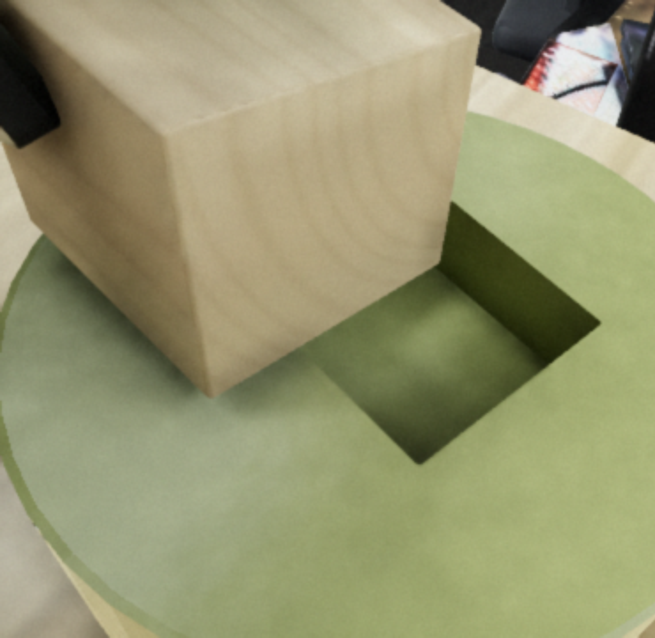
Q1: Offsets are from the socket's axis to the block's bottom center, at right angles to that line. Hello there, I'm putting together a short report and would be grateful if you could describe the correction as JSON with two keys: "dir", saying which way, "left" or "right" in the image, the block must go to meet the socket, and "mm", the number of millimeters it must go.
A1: {"dir": "right", "mm": 33.8}
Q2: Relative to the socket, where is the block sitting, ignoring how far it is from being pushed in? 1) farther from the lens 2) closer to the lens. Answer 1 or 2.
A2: 1
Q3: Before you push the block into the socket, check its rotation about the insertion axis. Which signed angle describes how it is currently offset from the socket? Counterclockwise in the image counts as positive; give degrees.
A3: +1.9°
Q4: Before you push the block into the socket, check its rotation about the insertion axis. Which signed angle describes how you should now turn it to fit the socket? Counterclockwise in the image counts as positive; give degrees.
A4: -1.9°
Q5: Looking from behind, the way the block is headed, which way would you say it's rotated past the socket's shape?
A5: Counterclockwise.
